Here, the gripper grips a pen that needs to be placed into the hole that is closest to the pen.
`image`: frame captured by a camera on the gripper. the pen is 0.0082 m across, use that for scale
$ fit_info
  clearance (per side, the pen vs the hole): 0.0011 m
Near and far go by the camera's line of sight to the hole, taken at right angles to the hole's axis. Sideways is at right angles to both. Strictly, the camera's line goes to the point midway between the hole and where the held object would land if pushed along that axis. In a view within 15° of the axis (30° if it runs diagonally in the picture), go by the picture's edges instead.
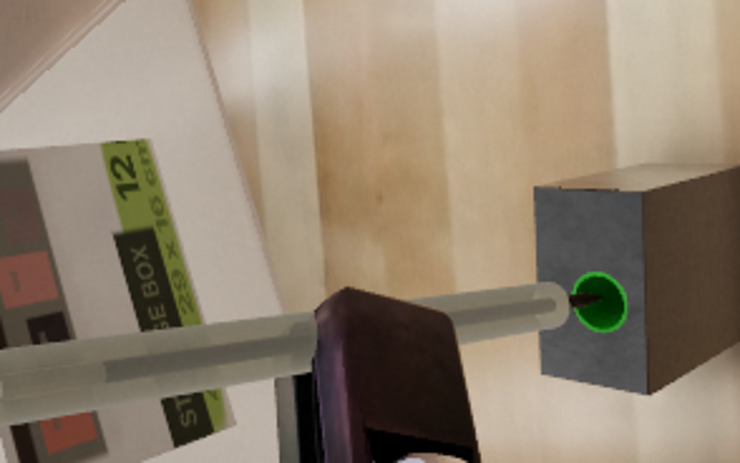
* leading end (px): (601, 297)
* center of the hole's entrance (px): (599, 302)
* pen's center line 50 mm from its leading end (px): (417, 324)
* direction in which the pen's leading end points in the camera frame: [0.74, 0.02, 0.68]
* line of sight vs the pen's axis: 34.0 degrees
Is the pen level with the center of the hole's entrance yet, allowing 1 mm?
yes
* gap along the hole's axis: 0.0006 m
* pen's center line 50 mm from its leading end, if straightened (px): (438, 363)
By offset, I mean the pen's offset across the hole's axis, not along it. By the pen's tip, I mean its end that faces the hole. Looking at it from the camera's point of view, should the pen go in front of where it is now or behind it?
behind
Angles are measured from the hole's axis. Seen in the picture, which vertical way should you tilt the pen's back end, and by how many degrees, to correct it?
Down, 7.5°
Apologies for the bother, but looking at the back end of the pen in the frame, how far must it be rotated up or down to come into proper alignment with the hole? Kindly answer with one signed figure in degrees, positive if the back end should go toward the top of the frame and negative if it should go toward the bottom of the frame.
-7.5°
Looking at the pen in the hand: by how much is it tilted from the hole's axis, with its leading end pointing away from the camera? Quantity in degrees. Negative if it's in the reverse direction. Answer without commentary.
-1.6
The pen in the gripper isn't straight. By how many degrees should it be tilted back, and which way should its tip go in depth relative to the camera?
1.6°, tip away from the camera
